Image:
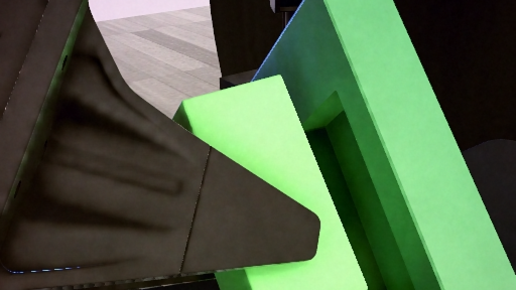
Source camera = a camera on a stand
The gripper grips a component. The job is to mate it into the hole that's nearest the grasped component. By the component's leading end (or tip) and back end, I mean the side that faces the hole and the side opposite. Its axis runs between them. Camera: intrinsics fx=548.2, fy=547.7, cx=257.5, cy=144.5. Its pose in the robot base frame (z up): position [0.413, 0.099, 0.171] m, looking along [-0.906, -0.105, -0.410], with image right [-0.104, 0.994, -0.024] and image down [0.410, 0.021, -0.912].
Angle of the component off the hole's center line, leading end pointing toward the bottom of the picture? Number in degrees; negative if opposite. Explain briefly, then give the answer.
Leading end at (302, 189)
10 mm back along its center line: (271, 200)
If it were straight, that would be at (270, 197)
The difference has a component of 3.1 px toward the bottom of the picture
At about 3.67 px/mm, that's 3.1 / 3.67 = 0.8 mm
Its back end leans asin(0.8 / 10) = 5° that way, so its leading end points toward the top of the picture
Answer: -5
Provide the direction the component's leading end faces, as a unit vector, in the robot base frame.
[-0.56, 0.82, 0.07]
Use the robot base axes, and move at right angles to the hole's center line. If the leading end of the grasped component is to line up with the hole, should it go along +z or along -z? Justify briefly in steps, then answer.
Move toward the bottom of the picture ≈ 10.1 mm, along [0.48, 0.30, -0.82]
Move to the far side ≈ 5.3 mm, along [-0.70, -0.43, -0.57]
z: 10.1 × -0.82 + 5.3 × -0.57 = -11.3 mm
Answer: -z
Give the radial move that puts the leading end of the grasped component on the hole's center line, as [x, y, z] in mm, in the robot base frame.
[1.1, 0.7, -11.3]
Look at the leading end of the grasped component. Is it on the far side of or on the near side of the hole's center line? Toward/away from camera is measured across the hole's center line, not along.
near side
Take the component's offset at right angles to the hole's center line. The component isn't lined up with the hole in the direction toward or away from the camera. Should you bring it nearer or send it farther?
Farther
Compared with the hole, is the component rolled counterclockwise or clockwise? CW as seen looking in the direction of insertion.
clockwise
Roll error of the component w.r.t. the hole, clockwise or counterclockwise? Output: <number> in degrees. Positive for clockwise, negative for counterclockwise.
5
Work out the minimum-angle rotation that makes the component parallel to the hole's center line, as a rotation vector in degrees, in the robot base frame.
[-4, -2, -2]
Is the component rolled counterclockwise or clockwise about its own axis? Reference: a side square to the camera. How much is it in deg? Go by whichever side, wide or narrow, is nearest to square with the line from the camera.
3° counterclockwise
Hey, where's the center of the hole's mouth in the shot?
(349, 212)
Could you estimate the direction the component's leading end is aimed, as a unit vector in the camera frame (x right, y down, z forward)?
[0.88, -0.28, 0.39]
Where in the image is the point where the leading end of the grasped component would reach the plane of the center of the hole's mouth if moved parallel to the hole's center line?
(348, 176)
